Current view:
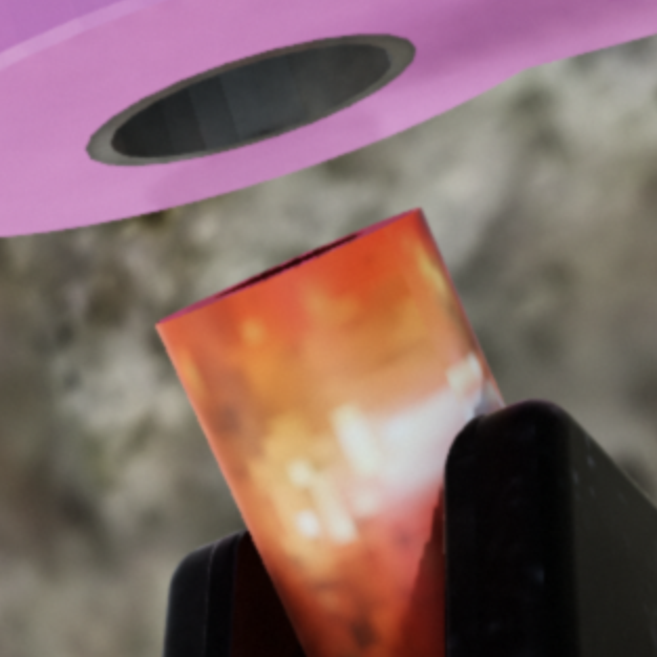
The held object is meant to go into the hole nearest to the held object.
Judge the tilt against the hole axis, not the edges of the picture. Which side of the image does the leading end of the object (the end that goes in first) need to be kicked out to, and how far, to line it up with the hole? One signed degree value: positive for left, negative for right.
-6°
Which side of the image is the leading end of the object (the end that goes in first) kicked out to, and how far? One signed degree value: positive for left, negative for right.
6°
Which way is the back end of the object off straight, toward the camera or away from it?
Away from the camera, by 10°.
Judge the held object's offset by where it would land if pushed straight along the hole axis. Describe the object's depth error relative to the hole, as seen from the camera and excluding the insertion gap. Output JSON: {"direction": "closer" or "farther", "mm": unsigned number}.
{"direction": "closer", "mm": 1.6}
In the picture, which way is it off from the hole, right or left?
left
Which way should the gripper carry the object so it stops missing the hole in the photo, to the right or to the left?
It should carry it to the right.
